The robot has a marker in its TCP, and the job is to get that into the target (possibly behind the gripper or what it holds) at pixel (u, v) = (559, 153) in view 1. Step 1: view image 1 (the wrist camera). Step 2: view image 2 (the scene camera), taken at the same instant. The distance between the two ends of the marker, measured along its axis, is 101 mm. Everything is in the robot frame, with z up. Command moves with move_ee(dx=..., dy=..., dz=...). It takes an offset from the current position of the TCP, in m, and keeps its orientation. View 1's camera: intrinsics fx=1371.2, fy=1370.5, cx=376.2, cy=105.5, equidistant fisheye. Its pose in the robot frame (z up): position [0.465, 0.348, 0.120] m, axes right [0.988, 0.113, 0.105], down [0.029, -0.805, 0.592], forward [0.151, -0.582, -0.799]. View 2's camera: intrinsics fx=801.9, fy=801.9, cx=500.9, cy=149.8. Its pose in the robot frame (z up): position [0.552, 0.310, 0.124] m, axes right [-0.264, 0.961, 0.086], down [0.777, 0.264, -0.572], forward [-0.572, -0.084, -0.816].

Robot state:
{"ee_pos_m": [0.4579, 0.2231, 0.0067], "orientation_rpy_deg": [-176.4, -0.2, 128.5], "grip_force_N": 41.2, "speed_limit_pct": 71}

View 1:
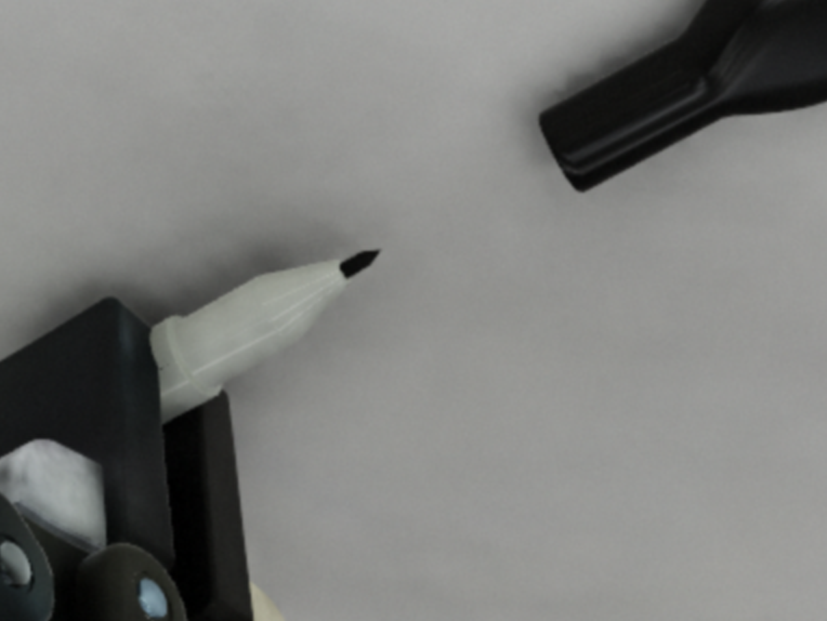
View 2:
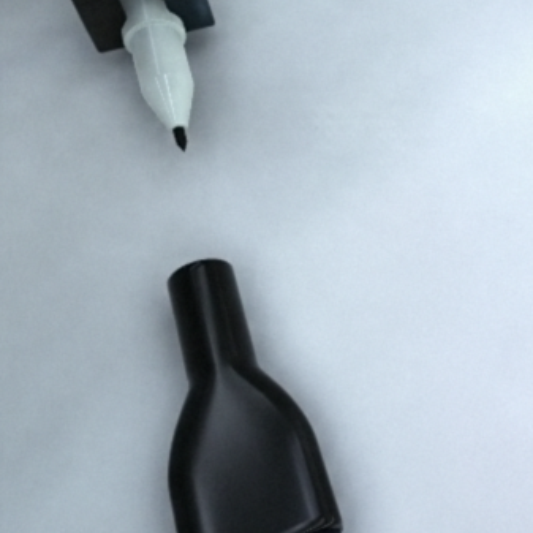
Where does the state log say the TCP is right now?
[0.4579, 0.2231, 0.0067]
